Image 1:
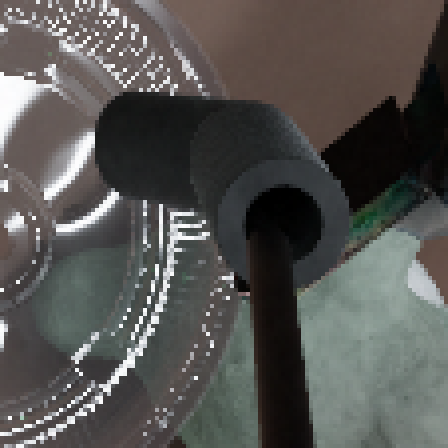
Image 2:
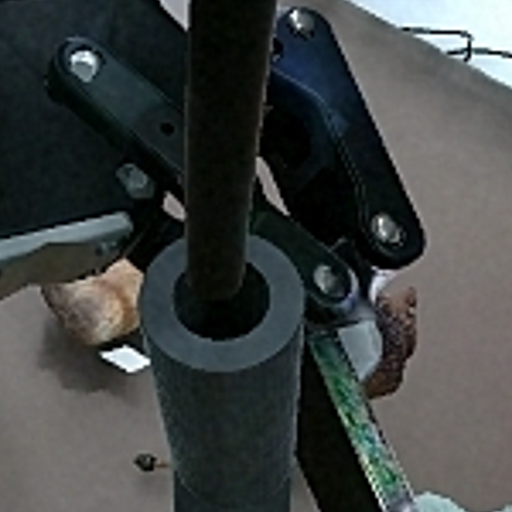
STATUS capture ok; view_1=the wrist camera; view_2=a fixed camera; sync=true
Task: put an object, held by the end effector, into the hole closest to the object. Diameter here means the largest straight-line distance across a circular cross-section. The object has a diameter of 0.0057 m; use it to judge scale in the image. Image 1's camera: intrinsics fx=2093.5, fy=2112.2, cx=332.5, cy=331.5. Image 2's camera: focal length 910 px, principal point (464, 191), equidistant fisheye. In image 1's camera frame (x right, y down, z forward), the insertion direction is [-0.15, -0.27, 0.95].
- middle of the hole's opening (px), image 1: (283, 225)
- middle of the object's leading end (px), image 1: (268, 247)
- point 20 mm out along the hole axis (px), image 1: (303, 261)
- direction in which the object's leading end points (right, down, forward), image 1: [-0.06, -0.36, 0.93]
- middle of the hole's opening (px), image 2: (221, 297)
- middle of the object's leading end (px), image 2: (214, 275)
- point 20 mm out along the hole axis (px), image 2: (215, 181)
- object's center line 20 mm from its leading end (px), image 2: (220, 162)
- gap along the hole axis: 9.3 mm
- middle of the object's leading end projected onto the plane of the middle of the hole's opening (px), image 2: (217, 322)
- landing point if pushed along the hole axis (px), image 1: (260, 231)
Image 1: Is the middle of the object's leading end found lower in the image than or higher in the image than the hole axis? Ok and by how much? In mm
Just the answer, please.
0.7 mm lower
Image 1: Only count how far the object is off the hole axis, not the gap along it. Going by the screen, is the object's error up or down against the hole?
The error is down on the screen.
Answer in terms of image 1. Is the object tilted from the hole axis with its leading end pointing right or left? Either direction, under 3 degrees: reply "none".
right
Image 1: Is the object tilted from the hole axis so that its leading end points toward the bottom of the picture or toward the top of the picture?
up
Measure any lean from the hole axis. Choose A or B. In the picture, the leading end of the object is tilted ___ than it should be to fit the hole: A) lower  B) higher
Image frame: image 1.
B
